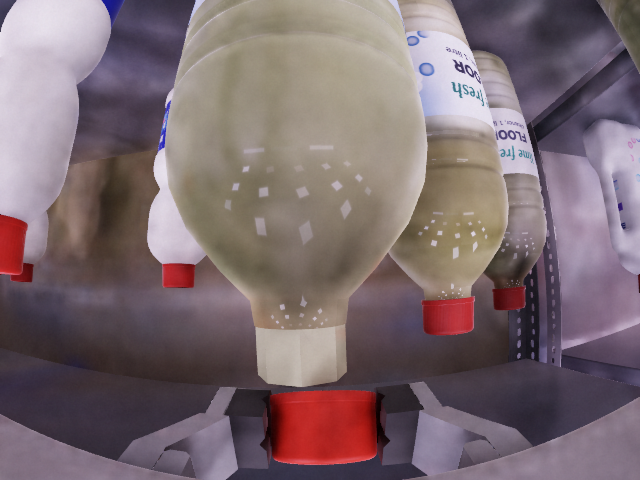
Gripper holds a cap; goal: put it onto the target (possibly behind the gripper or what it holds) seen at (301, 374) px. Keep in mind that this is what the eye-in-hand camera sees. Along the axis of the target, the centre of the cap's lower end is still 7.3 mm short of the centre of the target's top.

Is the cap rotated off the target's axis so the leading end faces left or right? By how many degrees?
right, 1 degree
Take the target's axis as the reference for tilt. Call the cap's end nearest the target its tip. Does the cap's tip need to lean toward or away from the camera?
It needs to lean toward the camera.
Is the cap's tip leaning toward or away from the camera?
It's leaning away from the camera.
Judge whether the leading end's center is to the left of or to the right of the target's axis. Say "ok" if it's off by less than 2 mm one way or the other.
right
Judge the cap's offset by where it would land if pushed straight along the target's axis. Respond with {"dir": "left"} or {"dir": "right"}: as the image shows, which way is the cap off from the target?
{"dir": "right"}
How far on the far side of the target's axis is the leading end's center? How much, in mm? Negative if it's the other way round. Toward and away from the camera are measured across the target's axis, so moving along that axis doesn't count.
-0.4
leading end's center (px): [322, 397]
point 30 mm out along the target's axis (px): [306, 462]
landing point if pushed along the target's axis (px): [321, 373]
